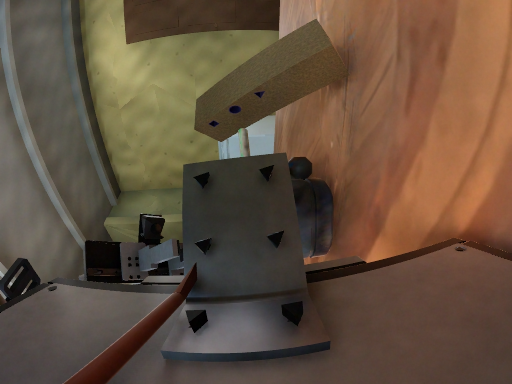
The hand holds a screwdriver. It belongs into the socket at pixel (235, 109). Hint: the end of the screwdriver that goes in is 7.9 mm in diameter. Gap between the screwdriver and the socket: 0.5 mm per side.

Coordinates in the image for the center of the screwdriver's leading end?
[242, 130]
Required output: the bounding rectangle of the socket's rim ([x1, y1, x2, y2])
[229, 106, 240, 113]
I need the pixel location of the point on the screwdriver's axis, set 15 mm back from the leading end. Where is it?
[244, 145]
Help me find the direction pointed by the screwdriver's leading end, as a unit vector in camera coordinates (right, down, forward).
[-0.10, -0.92, 0.37]
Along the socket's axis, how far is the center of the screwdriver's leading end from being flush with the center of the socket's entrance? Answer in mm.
15.6 mm
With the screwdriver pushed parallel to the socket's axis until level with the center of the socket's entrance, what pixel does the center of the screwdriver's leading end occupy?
[241, 116]
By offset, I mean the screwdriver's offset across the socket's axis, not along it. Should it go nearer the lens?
Yes
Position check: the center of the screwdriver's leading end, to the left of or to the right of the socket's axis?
right
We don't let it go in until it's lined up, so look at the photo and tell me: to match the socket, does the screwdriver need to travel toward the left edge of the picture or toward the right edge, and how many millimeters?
Toward the left edge, 5.3 mm
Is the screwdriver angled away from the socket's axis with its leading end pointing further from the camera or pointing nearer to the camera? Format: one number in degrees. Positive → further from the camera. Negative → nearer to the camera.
2
